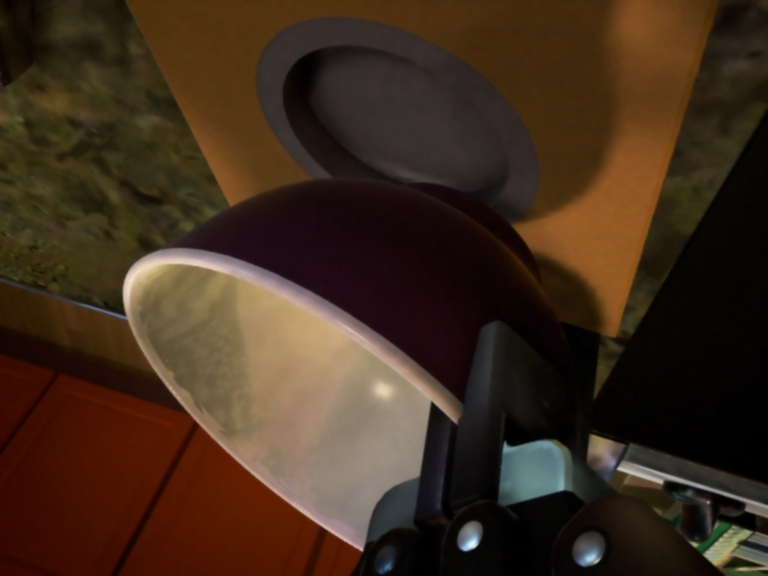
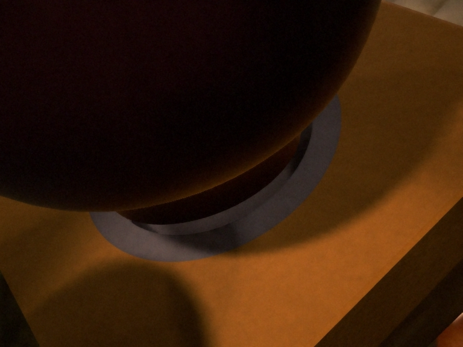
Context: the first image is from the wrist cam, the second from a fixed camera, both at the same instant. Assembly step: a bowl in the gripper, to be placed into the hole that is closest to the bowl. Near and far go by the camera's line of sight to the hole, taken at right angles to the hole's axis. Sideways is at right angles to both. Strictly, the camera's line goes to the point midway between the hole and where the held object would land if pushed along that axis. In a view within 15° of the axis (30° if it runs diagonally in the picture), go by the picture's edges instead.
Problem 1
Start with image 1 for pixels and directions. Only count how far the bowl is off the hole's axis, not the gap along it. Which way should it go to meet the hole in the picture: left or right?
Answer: Left
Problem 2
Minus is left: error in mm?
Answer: 29.8 mm
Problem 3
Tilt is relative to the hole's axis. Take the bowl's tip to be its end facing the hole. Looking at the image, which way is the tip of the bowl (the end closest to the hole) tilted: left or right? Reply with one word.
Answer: right
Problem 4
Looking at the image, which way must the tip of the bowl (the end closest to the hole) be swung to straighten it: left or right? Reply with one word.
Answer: left
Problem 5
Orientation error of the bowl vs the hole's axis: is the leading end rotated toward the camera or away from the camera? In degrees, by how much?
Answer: 7° away
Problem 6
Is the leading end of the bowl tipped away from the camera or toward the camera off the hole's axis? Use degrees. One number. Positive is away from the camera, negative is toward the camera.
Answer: 7
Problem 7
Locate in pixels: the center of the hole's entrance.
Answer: [392, 143]
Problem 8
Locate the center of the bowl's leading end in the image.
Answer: [454, 258]
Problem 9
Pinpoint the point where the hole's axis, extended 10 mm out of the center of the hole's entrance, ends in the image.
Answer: [377, 169]
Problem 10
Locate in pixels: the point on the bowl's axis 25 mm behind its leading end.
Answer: [406, 322]
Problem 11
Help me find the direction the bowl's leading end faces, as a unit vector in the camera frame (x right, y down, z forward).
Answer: [0.53, -0.67, 0.51]
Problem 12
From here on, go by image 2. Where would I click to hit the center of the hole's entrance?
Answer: [205, 140]
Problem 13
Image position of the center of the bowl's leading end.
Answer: [199, 150]
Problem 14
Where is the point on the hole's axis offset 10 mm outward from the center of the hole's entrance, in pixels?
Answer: [193, 120]
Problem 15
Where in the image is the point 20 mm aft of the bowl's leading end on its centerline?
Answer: [170, 82]
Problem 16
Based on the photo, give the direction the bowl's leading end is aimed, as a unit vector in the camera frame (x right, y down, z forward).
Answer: [0.30, 0.75, 0.59]
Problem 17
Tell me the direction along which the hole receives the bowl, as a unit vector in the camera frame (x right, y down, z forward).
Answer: [0.35, 0.60, 0.72]
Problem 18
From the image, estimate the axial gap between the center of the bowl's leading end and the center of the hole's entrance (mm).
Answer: 24.9
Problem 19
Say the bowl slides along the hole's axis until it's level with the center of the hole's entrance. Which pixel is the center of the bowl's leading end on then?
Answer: [234, 205]
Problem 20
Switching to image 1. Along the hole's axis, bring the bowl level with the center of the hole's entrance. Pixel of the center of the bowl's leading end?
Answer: [486, 189]
